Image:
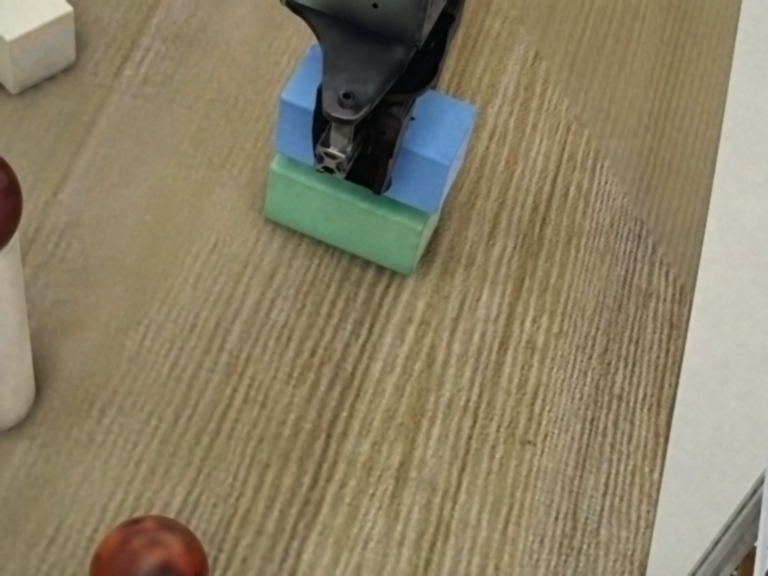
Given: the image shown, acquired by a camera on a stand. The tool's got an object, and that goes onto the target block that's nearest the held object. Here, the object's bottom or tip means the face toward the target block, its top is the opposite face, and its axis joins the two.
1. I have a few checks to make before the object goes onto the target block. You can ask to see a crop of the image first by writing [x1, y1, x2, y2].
[160, 20, 550, 410]
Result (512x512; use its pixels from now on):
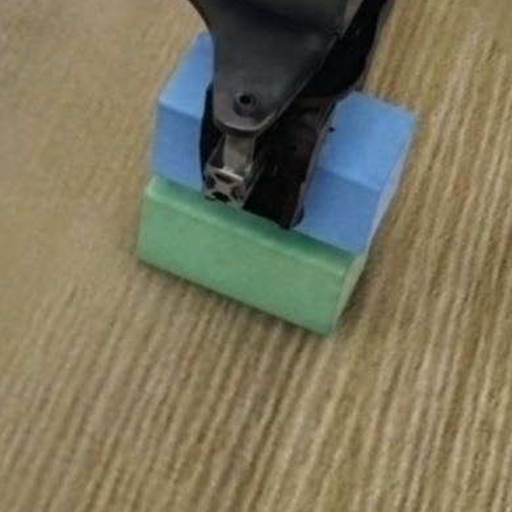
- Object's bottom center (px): (274, 178)
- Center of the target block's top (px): (262, 194)
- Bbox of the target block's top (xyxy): [140, 119, 382, 271]
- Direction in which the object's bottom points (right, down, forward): [-0.14, 0.57, 0.81]
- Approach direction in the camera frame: [-0.14, 0.58, 0.81]
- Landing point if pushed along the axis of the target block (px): (269, 205)

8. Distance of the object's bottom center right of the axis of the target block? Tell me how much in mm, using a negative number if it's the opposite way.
2.2

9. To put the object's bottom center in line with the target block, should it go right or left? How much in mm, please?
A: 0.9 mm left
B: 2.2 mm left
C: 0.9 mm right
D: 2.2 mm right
B

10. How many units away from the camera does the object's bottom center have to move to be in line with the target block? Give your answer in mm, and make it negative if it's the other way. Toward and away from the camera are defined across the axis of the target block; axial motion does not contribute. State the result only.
3.4

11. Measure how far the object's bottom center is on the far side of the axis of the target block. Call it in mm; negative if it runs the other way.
-3.4

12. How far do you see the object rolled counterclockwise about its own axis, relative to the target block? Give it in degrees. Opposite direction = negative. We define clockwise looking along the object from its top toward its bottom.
-1

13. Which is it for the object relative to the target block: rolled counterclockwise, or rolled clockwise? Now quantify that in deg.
1° clockwise

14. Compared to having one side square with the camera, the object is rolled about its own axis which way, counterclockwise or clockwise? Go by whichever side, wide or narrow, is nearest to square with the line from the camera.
Clockwise
